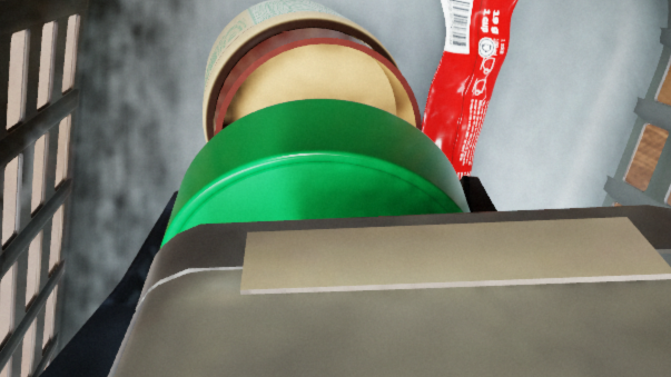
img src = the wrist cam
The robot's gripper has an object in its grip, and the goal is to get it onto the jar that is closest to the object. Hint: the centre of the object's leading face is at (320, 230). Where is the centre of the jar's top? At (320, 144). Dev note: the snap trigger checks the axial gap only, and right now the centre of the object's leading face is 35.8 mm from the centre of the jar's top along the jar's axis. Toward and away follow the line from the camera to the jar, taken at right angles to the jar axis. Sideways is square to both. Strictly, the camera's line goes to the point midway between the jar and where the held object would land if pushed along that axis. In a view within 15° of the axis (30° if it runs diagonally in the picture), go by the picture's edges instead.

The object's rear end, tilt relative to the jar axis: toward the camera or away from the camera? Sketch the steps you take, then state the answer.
Leading end at (320, 230)
10 mm back along its center line: (320, 258)
If it were straight, that would be at (328, 251)
The difference has a component of 4.1 px away from the camera
At about 4.06 px/mm, that's 4.1 / 4.06 = 1.0 mm
Its rear end leans asin(1.0 / 10) = 6° that way, so its leading end points toward the camera
So: Away
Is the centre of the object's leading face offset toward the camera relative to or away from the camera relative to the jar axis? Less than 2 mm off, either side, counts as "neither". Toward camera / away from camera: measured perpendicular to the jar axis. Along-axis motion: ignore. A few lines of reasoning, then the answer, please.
Leading end at (320, 230), jar at (320, 144)
Gap along the axis ≈ 35.8 mm
Pushed straight on, it lands at (299, 173)
Its miss has a component of 18.3 px away from the camera
Scale that way ≈ 3.29 px/mm
Offset = 18.3 / 3.29 = 5.6 mm
So: Away
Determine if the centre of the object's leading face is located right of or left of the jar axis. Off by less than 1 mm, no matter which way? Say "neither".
Left
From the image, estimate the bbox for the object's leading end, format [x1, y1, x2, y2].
[176, 98, 465, 331]
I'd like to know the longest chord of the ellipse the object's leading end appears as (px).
290 px
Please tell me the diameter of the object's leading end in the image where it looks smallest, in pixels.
233 px
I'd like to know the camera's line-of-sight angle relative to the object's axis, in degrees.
37°
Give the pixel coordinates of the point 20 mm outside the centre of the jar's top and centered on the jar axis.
(333, 169)
